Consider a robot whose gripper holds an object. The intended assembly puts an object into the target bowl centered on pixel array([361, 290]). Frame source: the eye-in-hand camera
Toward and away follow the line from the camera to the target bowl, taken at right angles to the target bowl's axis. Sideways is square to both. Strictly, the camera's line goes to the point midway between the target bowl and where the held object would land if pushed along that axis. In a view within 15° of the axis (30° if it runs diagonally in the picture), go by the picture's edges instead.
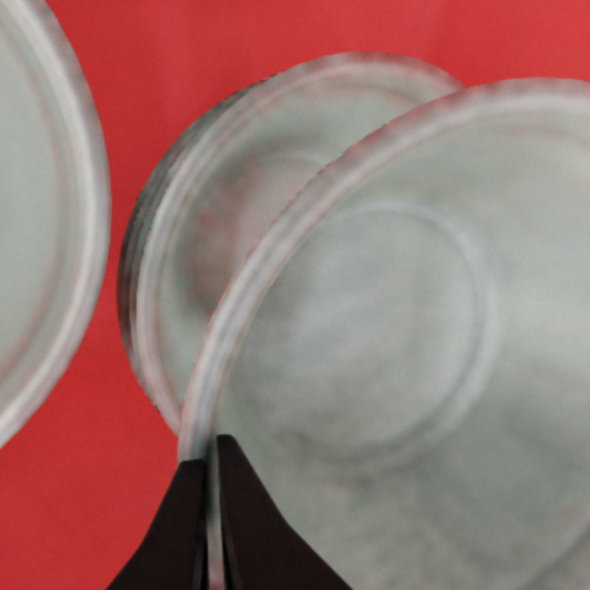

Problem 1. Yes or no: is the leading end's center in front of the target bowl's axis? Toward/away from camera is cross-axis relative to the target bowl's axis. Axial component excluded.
no
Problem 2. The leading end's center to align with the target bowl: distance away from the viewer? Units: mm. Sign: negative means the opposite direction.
-5
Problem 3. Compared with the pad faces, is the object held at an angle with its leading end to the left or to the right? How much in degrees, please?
14° left
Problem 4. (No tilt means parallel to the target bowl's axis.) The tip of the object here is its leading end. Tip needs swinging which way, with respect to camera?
Toward the camera.
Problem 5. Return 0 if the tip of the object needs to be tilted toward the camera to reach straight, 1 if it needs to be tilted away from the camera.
0
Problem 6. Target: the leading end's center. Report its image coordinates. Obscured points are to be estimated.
(367, 333)
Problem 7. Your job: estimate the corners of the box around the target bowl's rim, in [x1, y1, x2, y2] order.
[159, 69, 517, 478]
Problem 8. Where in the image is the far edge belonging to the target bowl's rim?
(485, 360)
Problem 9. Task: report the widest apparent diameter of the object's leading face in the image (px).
277
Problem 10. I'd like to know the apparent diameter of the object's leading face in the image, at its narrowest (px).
228
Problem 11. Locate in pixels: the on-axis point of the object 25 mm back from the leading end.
(417, 367)
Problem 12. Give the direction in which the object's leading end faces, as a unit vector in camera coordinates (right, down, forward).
[-0.26, -0.22, 0.94]
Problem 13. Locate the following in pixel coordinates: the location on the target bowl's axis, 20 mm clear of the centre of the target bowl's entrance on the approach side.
(403, 311)
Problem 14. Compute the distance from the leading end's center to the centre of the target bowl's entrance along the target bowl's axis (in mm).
6
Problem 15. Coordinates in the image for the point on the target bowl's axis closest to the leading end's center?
(372, 296)
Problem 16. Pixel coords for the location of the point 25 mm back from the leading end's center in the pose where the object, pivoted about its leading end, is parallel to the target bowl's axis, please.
(424, 366)
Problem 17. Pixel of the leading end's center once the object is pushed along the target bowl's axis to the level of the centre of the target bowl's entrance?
(356, 326)
